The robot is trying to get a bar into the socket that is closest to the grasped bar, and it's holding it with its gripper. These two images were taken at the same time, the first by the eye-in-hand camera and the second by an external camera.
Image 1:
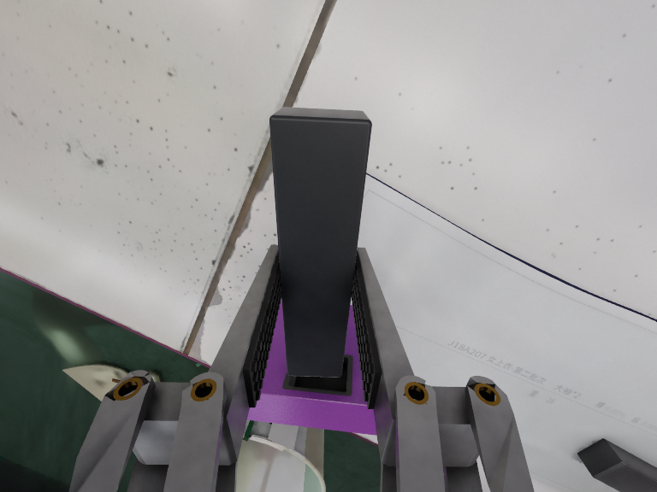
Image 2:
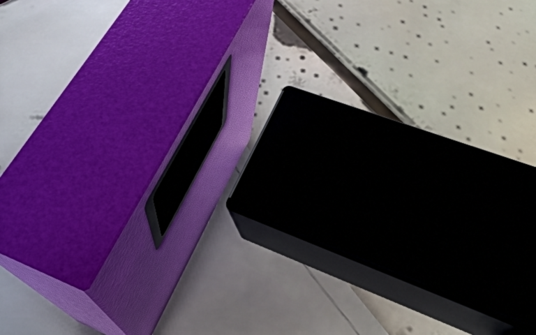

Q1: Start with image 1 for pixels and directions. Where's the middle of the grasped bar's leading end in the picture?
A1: (315, 359)

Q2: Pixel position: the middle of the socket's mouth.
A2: (319, 370)

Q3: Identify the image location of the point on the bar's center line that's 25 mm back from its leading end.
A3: (315, 335)

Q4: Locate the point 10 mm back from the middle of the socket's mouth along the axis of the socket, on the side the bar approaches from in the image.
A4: (320, 360)

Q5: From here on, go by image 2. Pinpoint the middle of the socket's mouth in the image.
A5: (192, 155)

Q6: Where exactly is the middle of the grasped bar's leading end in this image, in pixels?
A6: (260, 163)

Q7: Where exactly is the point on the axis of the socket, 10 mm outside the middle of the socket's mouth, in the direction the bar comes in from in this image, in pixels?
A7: (226, 170)

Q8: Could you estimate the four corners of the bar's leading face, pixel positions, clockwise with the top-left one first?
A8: (284, 81), (289, 130), (238, 237), (222, 205)

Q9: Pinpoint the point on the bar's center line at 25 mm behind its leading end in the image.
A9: (352, 197)

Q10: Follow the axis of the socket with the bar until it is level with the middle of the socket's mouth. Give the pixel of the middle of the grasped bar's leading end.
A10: (196, 135)

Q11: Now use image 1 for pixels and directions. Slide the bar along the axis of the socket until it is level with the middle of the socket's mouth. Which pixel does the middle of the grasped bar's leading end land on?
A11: (315, 379)

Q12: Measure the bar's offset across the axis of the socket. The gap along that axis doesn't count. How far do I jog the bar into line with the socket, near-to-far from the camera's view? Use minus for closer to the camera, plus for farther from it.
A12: +7 mm

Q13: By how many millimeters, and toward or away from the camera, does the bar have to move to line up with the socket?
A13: 7 mm away from the camera.

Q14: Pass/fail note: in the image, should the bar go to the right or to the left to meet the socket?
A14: To the right

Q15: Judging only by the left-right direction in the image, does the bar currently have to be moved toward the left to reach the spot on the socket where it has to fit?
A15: No

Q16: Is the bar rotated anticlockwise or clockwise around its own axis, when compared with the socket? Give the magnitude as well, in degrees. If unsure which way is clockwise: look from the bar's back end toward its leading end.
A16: anticlockwise, 5.9 degrees

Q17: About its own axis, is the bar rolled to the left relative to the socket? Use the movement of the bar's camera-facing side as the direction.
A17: no

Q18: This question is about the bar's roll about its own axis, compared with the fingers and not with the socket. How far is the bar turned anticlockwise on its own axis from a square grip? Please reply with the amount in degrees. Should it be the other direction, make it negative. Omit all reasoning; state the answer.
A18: -0.8

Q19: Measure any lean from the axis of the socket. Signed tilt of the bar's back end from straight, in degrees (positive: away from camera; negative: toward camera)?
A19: -10.4°

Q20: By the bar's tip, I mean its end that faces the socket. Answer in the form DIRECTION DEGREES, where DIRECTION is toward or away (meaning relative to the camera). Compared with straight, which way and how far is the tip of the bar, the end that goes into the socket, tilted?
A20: away 10.4

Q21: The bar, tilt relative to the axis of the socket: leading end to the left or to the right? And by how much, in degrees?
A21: left, 1.0 degrees

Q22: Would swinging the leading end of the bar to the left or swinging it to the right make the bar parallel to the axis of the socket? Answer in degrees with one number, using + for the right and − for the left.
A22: 1.0

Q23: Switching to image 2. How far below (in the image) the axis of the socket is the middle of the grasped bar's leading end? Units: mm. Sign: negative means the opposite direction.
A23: -5

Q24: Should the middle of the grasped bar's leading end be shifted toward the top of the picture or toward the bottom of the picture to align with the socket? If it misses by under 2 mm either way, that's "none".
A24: down
